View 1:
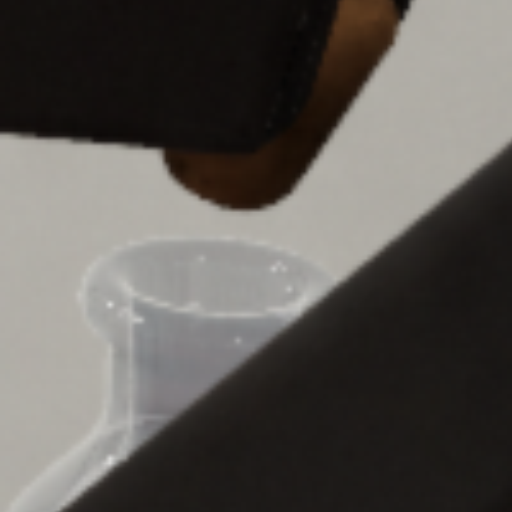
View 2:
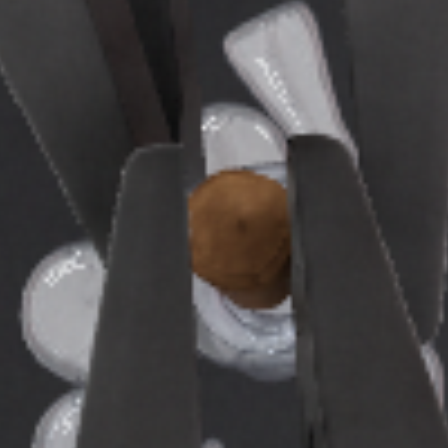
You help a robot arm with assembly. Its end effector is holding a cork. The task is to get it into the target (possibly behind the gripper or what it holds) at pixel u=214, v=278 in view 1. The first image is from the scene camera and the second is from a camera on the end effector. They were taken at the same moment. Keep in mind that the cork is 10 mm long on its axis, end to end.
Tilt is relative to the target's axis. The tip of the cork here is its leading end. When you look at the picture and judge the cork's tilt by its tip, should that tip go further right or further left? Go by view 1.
The tip should go further right.
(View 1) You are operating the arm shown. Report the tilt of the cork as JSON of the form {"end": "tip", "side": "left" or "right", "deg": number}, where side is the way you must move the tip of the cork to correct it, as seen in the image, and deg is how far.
{"end": "tip", "side": "right", "deg": 17}
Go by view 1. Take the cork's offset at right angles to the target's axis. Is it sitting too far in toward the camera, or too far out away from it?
Too far in toward the camera
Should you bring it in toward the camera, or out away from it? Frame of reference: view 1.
Out away from it
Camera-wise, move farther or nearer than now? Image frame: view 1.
Farther
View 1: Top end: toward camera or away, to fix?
away
